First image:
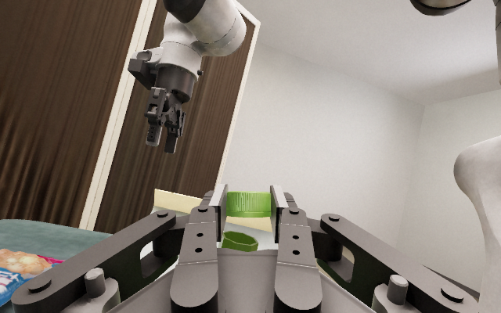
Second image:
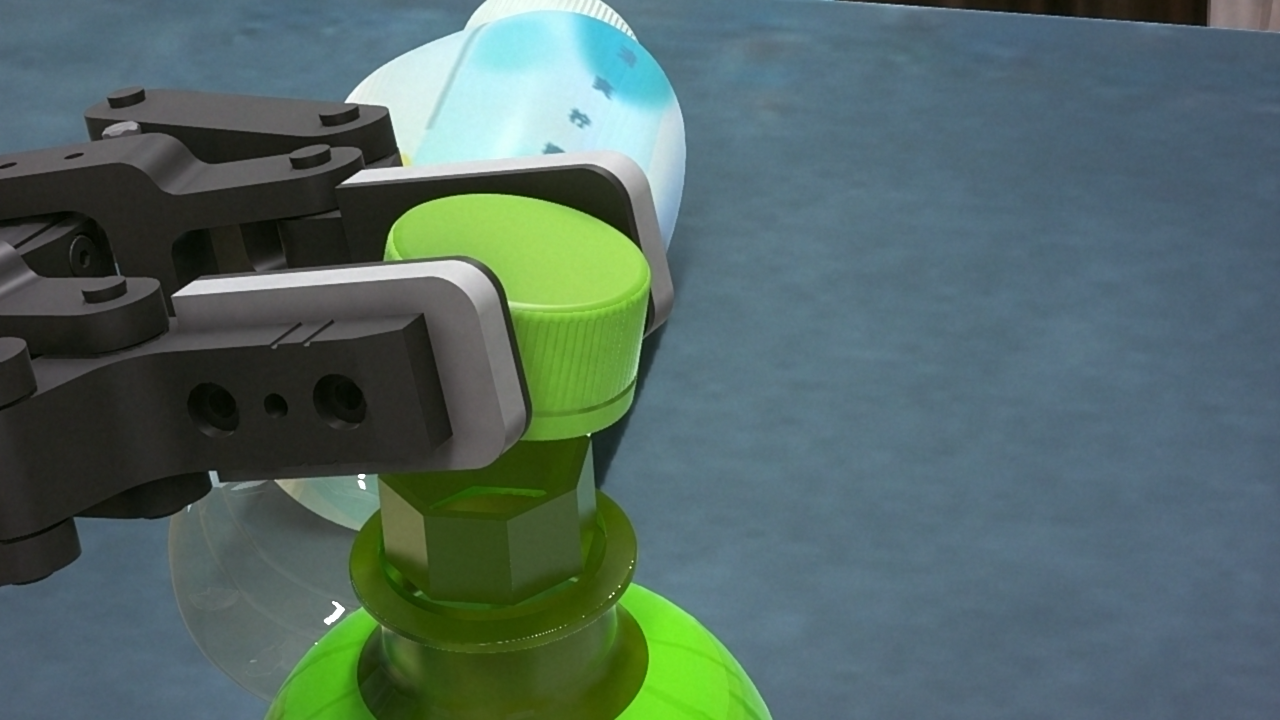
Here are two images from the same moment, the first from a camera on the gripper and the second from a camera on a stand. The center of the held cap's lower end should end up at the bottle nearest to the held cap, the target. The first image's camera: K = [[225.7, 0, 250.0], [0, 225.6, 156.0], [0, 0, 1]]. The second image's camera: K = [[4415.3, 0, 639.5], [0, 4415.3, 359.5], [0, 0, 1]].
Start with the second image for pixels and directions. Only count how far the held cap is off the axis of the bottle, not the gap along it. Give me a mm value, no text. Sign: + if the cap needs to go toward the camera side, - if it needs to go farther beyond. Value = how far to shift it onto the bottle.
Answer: -3.9
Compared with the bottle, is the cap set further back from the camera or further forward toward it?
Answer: Further forward
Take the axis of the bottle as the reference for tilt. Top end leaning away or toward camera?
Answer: away
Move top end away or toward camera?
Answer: toward
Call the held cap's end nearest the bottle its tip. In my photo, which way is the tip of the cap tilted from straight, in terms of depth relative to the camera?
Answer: Toward the camera
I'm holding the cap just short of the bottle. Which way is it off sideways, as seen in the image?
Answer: Right.
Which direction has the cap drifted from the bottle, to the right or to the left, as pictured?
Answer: It has drifted to the right.
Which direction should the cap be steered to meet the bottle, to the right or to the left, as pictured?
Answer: It should be steered to the left.
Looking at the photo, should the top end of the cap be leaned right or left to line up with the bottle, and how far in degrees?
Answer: Left, 13°
